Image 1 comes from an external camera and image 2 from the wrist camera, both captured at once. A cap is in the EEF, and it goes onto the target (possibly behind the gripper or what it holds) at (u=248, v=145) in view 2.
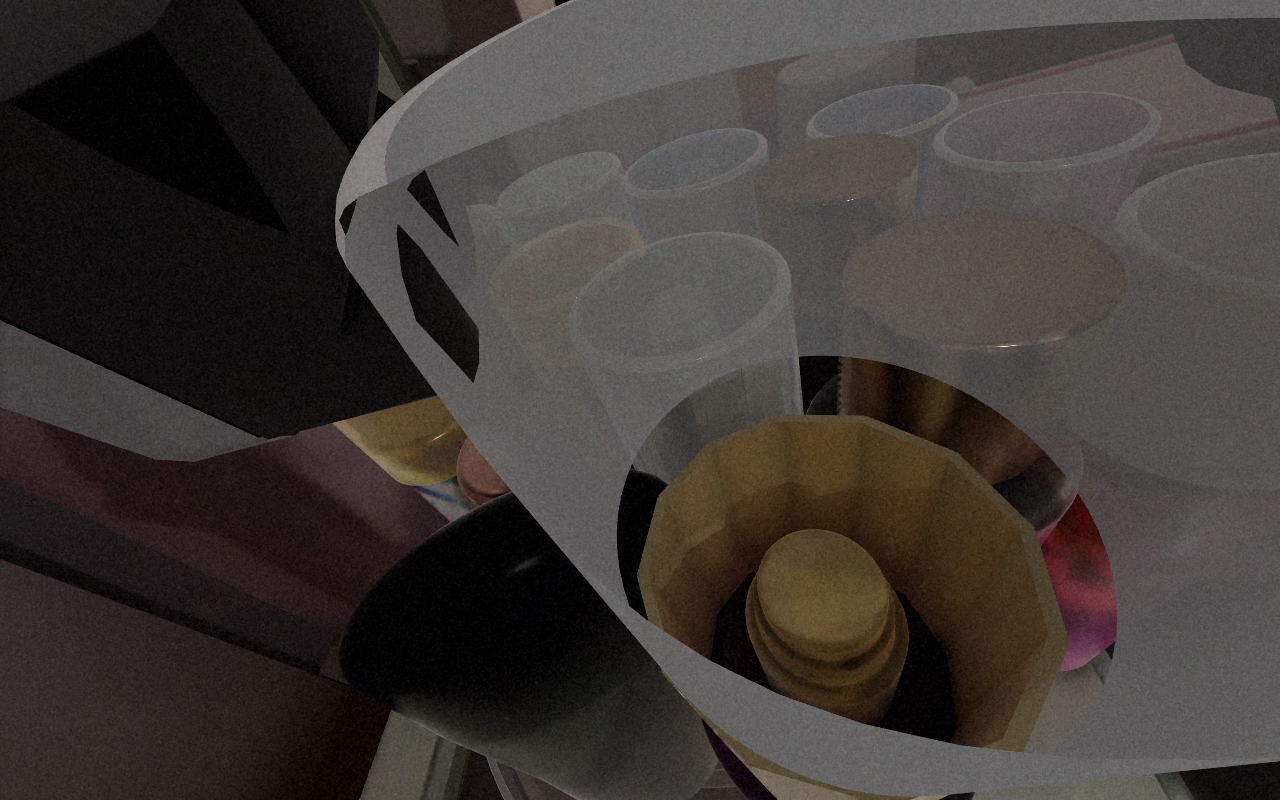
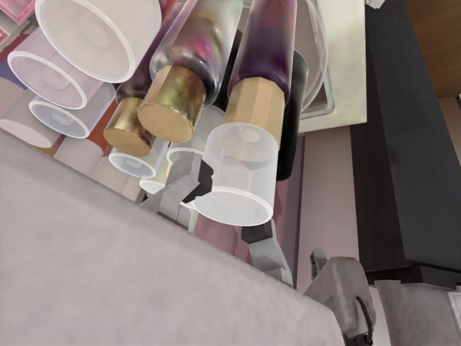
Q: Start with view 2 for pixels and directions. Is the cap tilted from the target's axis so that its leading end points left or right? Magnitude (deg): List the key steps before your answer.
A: Leading end at (242, 148)
30 mm back along its center line: (234, 186)
If it were straight, that would be at (233, 187)
The difference has a component of 0.6 px right
At about 1.62 px/mm, that's 0.6 / 1.62 = 0.4 mm
Its rear end leans asin(0.4 / 30) = 1° that way, so its leading end points left
Final answer: Left, 1°
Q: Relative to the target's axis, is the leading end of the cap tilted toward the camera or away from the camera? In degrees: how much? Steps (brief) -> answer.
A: If it were straight, the cap would be seen about 56° from end-on
It's seen about 51° from end-on
Its rear end leans 56 - 51 = 5° toward the camera, so its leading end points away from the camera
Final answer: Away, 5°
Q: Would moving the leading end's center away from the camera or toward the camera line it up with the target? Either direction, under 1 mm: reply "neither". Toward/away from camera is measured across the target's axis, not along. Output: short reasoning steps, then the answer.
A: View 2: leading end at (242, 148), target at (248, 145)
View 1: leading end at (828, 510), target at (819, 554)
Let g be the gap along the axis, d the offset away from view 2's camera, and s the offset to the right in view 2
s ≈ -3.6 mm
In view 2 it looks 3.2 mm out along the axis: 0.81 g + 0.58 d + 0.01 s = 3.2
In view 1 it looks 1.0 mm across the axis (right is positive): -0.93 d - 0.36 s = 1.0
Solving: g = 3.8 mm, d = 0.3 mm
Final answer: neither
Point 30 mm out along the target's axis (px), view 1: (815, 360)
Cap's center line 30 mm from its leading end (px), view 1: (868, 293)
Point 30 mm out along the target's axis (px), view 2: (240, 183)
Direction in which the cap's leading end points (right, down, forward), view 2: [0.18, -0.82, 0.54]
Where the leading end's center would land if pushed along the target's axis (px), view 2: (243, 144)
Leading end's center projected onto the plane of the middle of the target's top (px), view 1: (828, 527)
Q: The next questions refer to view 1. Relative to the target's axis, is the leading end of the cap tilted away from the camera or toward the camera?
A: Away
